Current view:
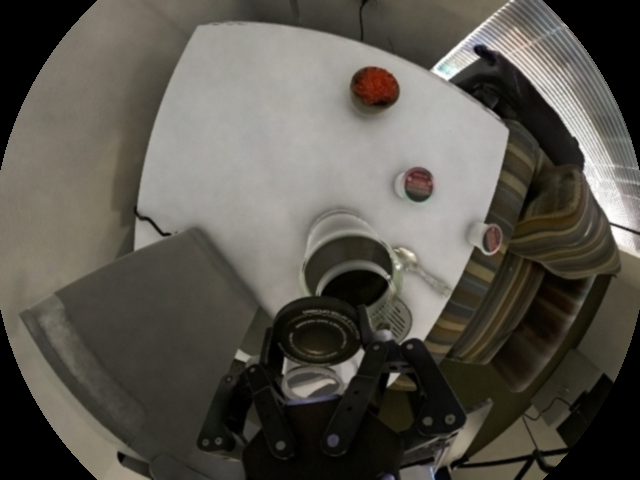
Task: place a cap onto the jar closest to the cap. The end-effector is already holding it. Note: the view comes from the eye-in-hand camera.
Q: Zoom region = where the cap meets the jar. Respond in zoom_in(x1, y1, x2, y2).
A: zoom_in(220, 230, 470, 480)
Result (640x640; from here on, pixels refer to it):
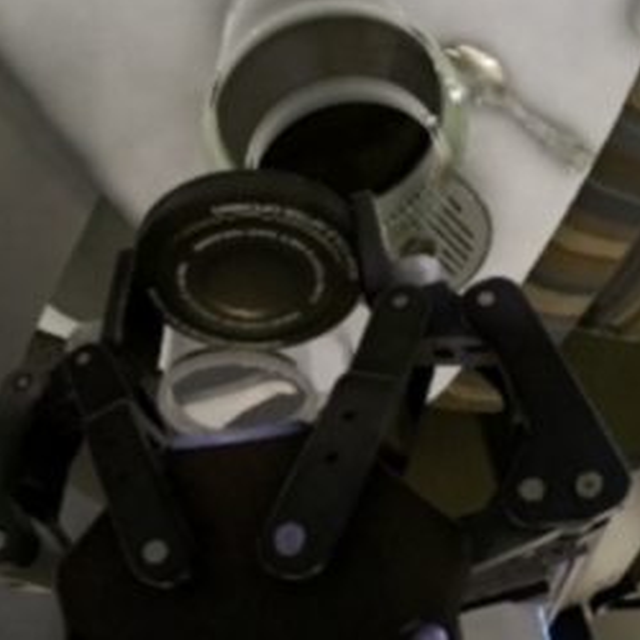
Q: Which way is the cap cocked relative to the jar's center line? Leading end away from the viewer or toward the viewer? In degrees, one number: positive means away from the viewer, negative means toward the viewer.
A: -6
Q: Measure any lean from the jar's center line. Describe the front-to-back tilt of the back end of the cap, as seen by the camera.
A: Leaning away from the camera
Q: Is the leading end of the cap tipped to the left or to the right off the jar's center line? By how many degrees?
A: 0°
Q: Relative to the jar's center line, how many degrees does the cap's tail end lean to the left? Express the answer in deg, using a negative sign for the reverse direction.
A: 0
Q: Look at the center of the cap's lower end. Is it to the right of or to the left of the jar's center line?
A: left
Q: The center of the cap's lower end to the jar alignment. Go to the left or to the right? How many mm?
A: right, 30.2 mm
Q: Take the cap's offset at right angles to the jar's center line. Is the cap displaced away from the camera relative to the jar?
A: Yes
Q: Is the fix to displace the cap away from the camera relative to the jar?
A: No
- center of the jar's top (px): x=351, y=192
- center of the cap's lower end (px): x=251, y=260
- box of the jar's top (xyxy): [243, 92, 453, 274]
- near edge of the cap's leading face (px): x=236, y=167
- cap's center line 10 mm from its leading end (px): x=250, y=284
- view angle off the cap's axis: 44°
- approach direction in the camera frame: [0.02, -0.26, 0.97]
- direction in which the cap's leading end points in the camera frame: [0.01, -0.36, 0.93]
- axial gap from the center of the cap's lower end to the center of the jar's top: 4.4 mm
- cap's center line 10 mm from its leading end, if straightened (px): x=250, y=282
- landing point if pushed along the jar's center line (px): x=251, y=251
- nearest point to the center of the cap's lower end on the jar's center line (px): x=353, y=200
